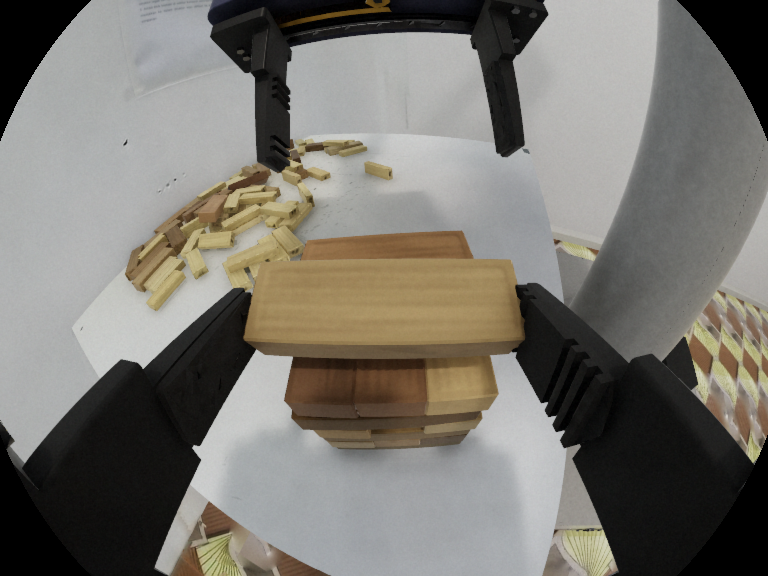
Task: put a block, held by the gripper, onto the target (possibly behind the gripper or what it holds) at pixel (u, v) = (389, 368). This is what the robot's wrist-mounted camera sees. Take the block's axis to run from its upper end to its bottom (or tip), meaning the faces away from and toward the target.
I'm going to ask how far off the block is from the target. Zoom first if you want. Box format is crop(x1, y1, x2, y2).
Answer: crop(170, 160, 540, 530)
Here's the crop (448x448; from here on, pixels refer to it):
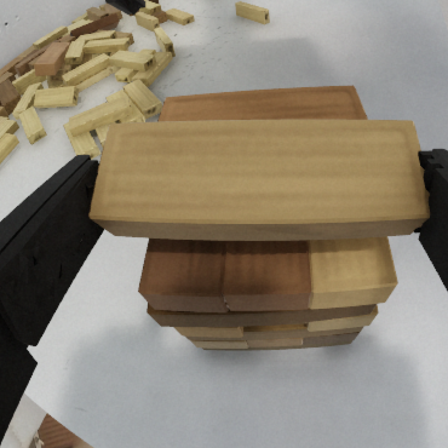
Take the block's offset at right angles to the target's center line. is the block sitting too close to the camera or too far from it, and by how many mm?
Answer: too far from the camera, 5 mm
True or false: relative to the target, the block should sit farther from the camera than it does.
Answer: False
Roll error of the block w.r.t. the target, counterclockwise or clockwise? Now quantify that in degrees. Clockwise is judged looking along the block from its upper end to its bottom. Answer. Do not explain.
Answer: Clockwise, 1 degree
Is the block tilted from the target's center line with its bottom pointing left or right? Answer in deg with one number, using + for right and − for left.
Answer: -1
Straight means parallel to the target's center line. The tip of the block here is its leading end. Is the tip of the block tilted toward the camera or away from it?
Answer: away
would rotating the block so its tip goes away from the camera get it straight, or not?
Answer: no
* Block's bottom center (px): [261, 193]
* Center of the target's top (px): [266, 252]
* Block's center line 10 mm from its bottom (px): [260, 173]
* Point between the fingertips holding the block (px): [260, 188]
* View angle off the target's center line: 29 degrees
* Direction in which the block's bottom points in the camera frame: [0.03, 0.48, 0.88]
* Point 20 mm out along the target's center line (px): [261, 206]
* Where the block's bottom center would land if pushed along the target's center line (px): [265, 238]
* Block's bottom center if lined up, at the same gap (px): [261, 209]
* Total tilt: 17 degrees
